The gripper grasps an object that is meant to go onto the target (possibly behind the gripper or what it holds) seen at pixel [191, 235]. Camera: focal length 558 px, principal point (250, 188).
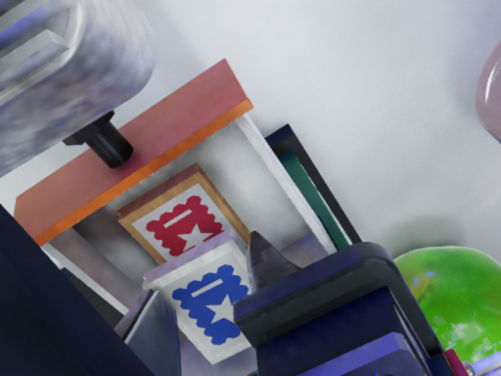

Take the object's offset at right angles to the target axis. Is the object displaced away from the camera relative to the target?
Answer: Yes
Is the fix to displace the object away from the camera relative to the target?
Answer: No
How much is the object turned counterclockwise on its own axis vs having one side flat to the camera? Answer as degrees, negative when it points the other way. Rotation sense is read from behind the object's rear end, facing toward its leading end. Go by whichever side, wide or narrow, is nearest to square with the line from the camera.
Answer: +25
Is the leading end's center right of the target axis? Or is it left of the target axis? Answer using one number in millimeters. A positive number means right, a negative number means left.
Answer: +4.2
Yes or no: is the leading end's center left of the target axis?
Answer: no
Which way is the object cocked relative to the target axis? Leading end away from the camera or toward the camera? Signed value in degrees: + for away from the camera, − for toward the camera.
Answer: +5
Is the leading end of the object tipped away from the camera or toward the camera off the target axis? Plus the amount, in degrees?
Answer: 5° away
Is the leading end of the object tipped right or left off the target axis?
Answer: right
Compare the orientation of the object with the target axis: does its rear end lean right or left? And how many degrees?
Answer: 6° left
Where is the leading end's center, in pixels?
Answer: (220, 294)
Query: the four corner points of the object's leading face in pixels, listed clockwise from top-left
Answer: (142, 273), (231, 227), (291, 312), (211, 352)
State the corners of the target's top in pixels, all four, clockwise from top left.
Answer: (116, 220), (199, 171), (257, 248), (184, 291)
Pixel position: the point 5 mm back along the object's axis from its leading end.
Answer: (221, 304)
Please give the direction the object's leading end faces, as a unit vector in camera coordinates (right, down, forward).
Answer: [-0.13, -0.50, 0.85]
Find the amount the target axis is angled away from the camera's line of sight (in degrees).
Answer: 40
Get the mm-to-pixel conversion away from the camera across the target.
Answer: 2.2
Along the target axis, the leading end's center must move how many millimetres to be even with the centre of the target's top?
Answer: 22.1 mm
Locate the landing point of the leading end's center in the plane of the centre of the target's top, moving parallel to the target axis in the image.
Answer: (207, 249)
